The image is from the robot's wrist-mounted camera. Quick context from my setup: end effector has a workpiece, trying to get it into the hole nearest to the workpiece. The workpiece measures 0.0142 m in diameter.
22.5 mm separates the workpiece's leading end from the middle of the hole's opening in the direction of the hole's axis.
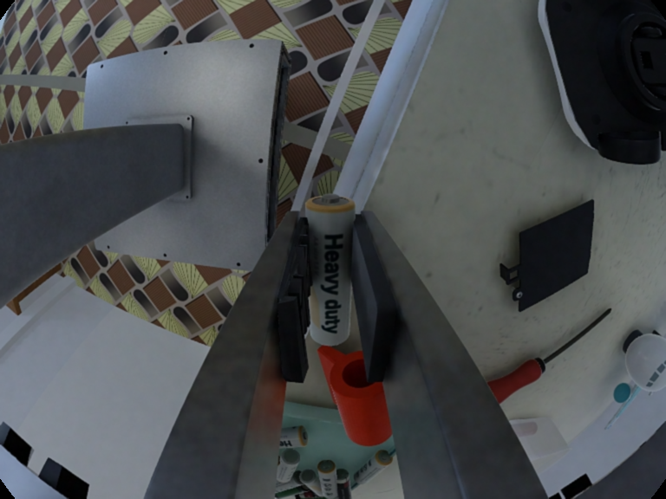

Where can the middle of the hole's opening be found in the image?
(361, 372)
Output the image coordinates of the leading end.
(329, 333)
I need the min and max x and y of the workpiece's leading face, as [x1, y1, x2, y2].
[310, 321, 349, 347]
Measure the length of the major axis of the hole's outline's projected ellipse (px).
39 px
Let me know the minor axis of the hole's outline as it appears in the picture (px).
28 px
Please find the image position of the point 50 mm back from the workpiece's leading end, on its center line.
(330, 197)
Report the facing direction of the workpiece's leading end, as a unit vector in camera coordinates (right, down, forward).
[-0.01, 0.91, 0.42]
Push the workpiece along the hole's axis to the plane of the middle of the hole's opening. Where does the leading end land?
(339, 372)
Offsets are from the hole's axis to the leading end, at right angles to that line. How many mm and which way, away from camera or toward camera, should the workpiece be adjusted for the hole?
2 mm toward the camera.
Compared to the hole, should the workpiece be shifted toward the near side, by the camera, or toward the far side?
Toward the near side, 2 mm.
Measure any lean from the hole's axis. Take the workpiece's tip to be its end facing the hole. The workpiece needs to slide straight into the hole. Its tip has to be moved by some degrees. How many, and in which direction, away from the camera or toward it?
2 degrees, toward the camera.
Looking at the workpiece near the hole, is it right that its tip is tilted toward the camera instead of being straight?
No
